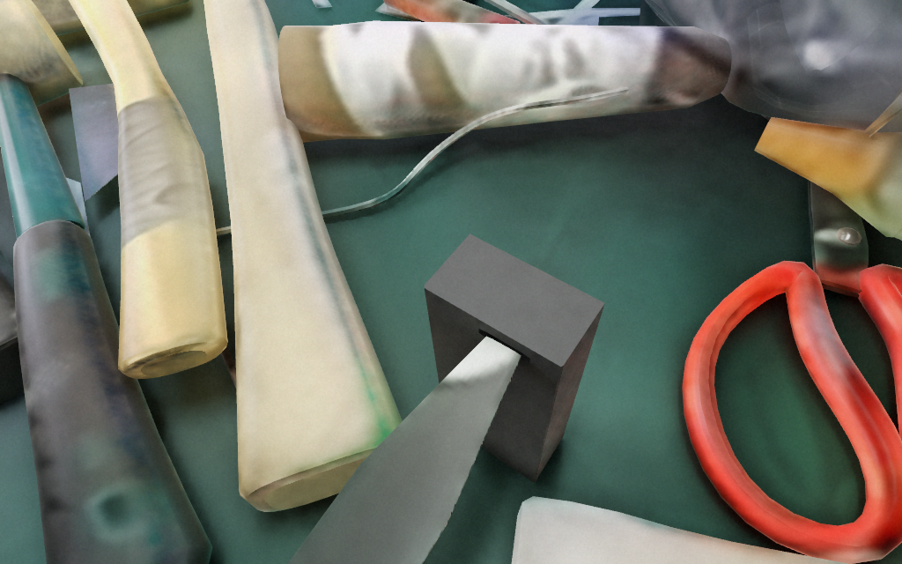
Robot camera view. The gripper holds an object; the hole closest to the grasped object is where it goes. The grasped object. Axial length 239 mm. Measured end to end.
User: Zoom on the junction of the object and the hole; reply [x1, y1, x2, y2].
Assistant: [370, 260, 610, 500]
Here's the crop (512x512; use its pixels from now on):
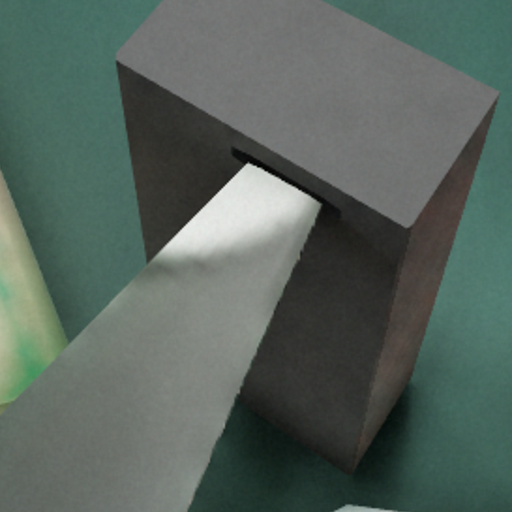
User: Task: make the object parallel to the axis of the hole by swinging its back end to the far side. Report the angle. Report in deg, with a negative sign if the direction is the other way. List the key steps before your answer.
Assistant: If it were straight, the object would be seen about 65° from end-on
It's seen about 67° from end-on
Its back end leans 67 - 65 = 2° to the far side, so its leading end points to the near side
Final answer: -2
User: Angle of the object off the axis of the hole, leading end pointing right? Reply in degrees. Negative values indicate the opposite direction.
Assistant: -4
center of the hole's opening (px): x=285, y=183
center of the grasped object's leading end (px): x=284, y=184
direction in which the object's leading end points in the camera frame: [0.53, -0.74, 0.42]
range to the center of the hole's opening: 11.5 cm
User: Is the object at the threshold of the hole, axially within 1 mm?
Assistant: yes
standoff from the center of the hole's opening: 0.1 mm
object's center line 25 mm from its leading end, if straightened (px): x=124, y=399
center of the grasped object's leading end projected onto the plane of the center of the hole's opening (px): x=284, y=183
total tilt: 5 degrees
